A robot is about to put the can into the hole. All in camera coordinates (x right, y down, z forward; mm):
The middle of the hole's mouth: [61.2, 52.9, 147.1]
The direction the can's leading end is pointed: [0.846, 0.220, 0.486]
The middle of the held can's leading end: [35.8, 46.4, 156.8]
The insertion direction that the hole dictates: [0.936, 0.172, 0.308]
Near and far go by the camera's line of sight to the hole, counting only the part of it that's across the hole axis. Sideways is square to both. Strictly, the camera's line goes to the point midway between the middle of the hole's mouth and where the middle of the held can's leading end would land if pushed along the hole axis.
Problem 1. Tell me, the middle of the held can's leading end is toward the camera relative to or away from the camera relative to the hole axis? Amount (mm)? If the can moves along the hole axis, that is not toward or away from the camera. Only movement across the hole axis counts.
away, 16.0 mm
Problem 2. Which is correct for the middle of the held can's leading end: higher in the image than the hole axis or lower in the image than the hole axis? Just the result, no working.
higher
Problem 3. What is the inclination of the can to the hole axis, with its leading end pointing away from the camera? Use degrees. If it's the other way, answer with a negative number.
12
